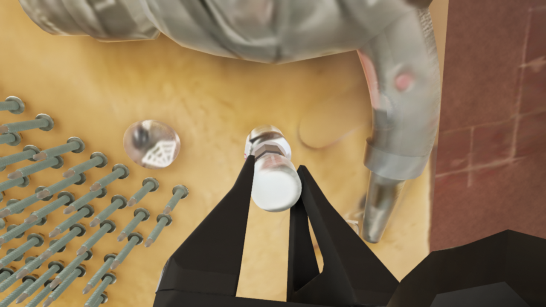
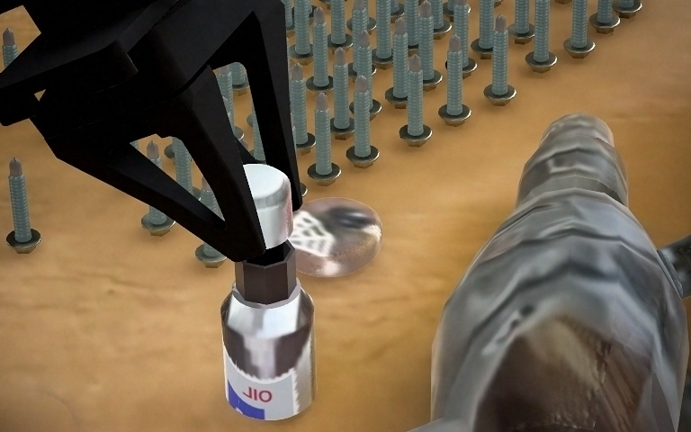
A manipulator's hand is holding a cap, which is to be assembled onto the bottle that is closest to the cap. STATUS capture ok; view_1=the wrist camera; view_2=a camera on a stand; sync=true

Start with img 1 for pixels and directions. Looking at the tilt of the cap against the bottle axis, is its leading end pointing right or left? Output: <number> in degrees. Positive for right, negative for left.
0
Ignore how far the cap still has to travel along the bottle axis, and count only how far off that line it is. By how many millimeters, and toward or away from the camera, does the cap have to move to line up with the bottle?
3 mm toward the camera.
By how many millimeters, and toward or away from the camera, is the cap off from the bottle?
3 mm away from the camera.
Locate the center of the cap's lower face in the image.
[273, 176]
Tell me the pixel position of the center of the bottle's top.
[270, 166]
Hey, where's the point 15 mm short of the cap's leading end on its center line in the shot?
[275, 186]
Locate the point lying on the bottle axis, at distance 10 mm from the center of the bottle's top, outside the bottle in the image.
[271, 172]
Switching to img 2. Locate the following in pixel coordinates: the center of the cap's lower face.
[255, 228]
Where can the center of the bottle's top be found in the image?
[264, 250]
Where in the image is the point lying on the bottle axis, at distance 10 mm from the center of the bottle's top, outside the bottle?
[263, 227]
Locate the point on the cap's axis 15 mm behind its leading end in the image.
[253, 194]
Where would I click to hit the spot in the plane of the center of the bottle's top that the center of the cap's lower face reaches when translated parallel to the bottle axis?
[256, 251]
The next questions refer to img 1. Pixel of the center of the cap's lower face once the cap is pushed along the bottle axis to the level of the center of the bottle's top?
[271, 170]
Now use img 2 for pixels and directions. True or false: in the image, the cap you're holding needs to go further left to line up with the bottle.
False
